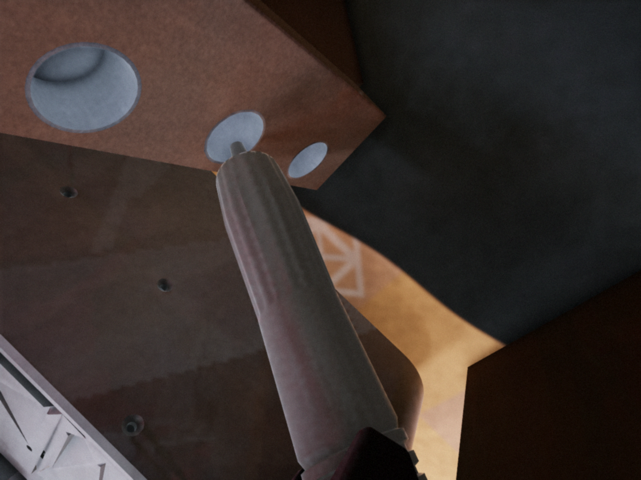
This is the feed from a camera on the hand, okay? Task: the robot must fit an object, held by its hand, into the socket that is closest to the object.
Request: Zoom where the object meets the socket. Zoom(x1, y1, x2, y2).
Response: zoom(150, 90, 420, 360)
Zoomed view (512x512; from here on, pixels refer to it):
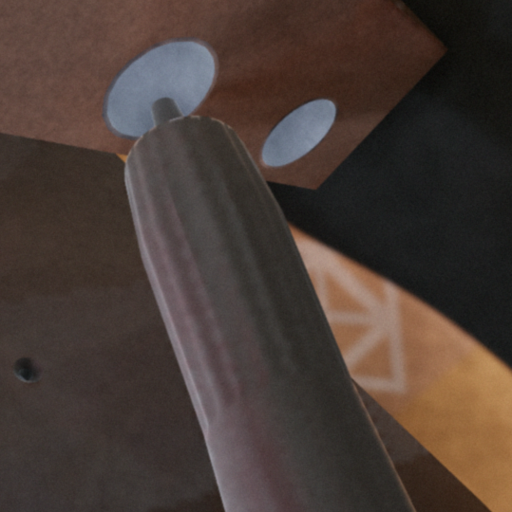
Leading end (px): x=164, y=108
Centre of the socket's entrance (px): x=162, y=91
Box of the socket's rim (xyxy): [107, 41, 214, 135]
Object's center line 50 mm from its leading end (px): x=219, y=252
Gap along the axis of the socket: 5.2 mm
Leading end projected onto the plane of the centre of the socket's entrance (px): x=154, y=94
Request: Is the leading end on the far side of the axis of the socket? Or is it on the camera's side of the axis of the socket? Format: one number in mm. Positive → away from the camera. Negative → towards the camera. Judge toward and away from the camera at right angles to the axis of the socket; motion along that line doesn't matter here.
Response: -0.9
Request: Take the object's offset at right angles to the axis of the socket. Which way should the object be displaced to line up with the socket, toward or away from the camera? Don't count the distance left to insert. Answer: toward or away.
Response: away
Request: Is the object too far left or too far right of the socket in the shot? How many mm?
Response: Left, 2.4 mm
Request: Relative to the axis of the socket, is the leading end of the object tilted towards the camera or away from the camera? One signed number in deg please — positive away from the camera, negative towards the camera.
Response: 16
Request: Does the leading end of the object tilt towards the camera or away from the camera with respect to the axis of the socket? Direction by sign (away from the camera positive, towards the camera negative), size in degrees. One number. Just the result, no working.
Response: 16
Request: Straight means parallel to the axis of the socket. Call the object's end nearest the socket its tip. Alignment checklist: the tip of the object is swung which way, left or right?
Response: right
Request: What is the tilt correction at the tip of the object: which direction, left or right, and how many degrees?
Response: Left, 11°
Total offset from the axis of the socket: 2.5 mm
